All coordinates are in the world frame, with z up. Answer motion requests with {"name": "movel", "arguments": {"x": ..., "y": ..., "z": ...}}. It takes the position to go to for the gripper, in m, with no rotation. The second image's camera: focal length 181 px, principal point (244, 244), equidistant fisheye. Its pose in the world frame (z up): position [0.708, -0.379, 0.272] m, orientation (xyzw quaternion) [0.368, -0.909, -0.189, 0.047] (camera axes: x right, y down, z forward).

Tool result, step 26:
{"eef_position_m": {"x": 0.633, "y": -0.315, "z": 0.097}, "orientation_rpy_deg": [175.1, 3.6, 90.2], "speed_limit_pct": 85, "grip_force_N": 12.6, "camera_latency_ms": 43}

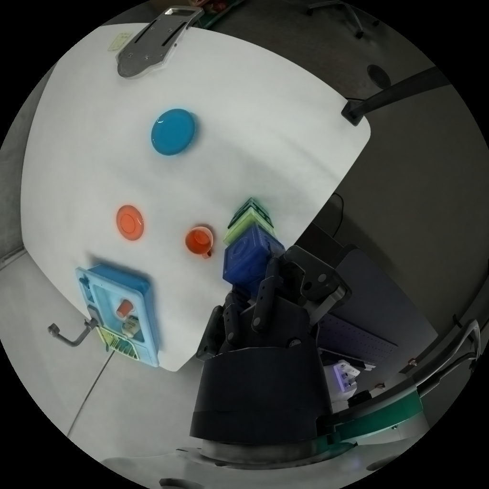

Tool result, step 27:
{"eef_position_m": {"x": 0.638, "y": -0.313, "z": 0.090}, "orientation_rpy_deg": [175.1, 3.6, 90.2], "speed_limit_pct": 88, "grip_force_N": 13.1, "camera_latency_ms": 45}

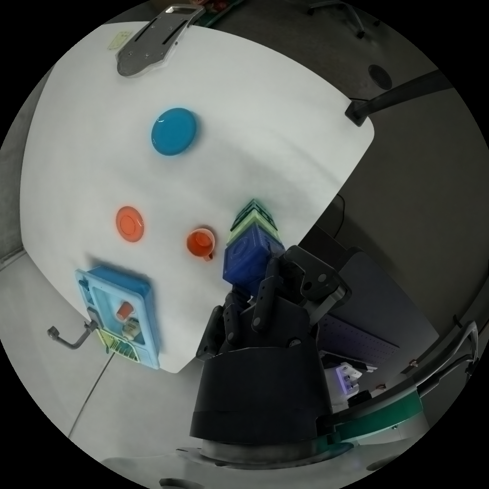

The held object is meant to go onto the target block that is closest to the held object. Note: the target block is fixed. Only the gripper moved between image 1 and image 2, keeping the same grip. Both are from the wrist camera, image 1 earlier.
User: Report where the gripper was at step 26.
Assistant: {"x": 0.633, "y": -0.315, "z": 0.097}
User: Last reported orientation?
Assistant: [175.1, 3.6, 90.2]
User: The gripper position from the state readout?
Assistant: {"x": 0.638, "y": -0.313, "z": 0.090}
